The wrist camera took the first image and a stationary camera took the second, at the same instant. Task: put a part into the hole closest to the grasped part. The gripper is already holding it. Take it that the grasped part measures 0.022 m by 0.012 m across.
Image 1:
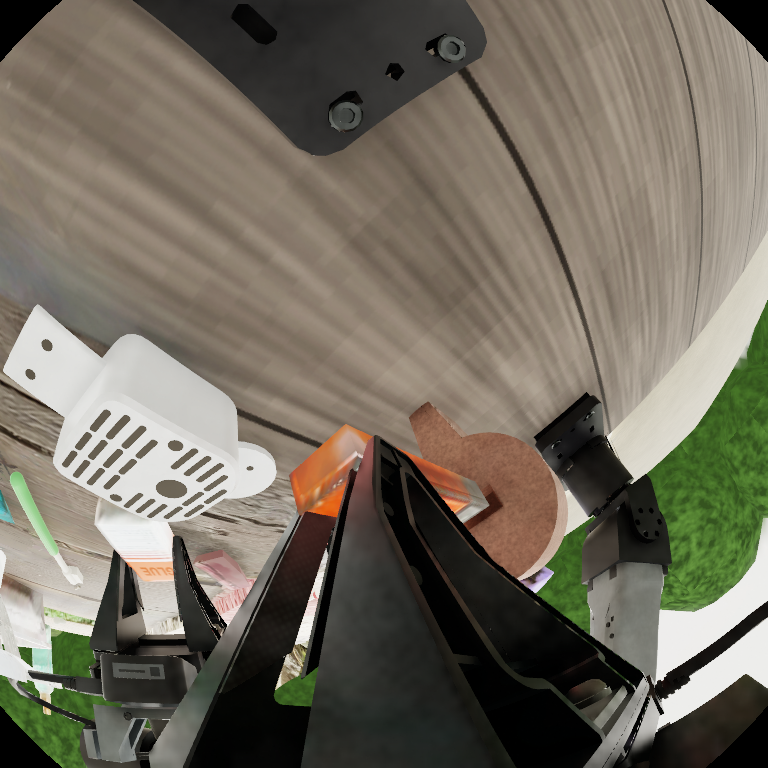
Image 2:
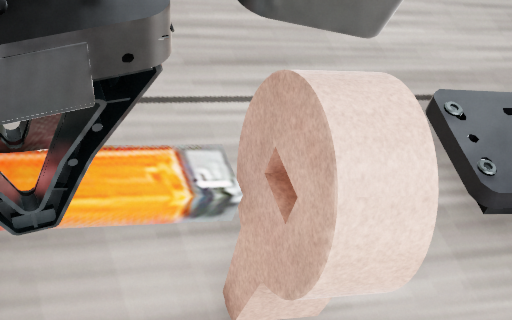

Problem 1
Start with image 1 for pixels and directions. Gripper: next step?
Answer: Move the part 1.7 mm toward the top of the picture and 1.6 mm to the far side. Then slide it straight in.
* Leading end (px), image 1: (460,508)
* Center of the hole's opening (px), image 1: (476,509)
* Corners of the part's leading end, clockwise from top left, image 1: (434,511), (475,481), (489,505), (446,534)
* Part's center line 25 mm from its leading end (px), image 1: (431,501)
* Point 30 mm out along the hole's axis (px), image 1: (447,500)
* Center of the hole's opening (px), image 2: (280,184)
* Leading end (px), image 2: (227,182)
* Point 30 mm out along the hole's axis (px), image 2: (194,187)
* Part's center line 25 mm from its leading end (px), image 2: (152,184)
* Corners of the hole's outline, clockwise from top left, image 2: (275,146), (297,197), (285,224), (264,173)
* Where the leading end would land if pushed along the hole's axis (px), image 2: (282,180)
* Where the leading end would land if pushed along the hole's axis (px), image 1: (478,513)

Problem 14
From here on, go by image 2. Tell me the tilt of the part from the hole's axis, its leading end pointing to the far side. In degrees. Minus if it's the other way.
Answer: 1.4

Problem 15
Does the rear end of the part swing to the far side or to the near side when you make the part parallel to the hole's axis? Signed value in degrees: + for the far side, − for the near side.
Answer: 1.4

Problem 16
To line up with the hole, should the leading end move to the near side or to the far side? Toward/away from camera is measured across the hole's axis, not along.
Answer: Far side

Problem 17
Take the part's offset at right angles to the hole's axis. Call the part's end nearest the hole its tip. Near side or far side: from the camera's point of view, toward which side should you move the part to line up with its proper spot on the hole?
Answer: Far side
